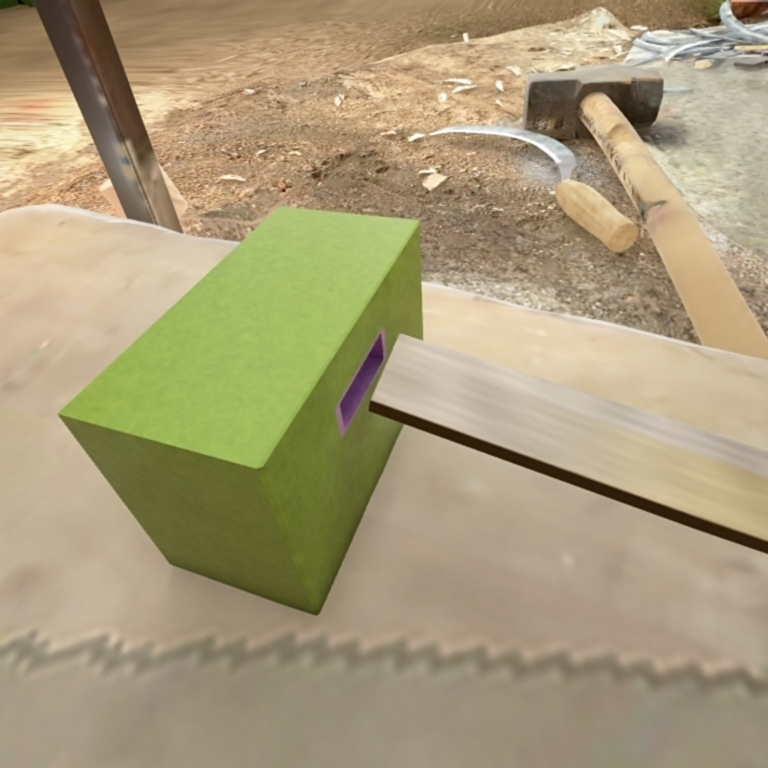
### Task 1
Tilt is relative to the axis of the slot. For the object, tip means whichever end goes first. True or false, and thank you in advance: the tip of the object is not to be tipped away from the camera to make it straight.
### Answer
False

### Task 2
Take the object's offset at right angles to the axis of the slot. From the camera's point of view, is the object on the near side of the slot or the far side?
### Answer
The near side.

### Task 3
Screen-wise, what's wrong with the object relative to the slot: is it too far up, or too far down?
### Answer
It's too far up on the screen.

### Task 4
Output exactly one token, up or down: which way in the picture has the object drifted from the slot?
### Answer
up

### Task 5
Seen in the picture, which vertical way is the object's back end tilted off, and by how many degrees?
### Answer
Down, 8°

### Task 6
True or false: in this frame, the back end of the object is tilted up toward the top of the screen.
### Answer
False

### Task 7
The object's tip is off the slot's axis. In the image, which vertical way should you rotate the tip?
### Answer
Down
